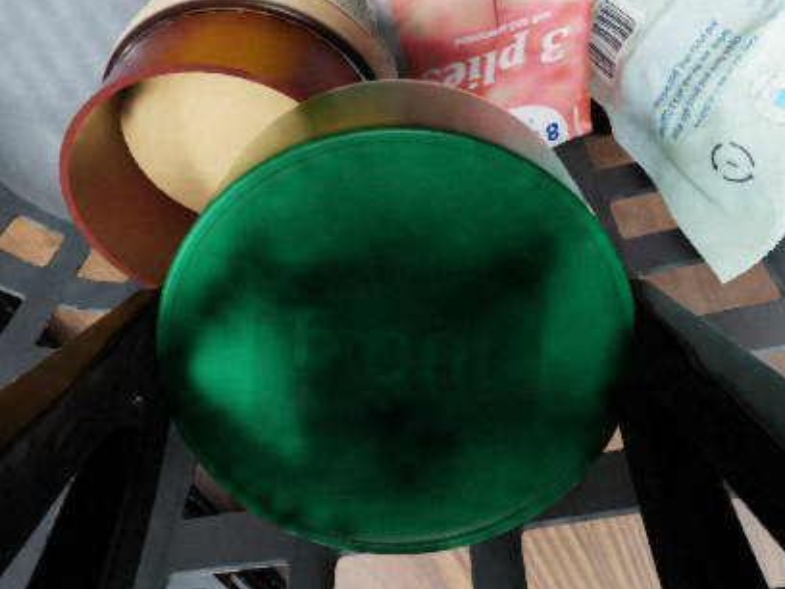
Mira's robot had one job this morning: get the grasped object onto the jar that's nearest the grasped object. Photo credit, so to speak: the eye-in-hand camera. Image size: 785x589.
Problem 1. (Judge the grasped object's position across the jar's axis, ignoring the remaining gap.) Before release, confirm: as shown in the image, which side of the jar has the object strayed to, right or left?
Right
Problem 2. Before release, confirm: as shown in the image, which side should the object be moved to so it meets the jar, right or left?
Left
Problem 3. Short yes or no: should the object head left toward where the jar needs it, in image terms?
Yes
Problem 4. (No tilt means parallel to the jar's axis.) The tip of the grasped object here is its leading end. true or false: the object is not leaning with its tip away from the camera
false
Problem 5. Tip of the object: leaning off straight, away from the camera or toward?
Away
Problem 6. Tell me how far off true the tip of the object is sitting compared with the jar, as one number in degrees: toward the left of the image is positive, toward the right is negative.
-2.5°
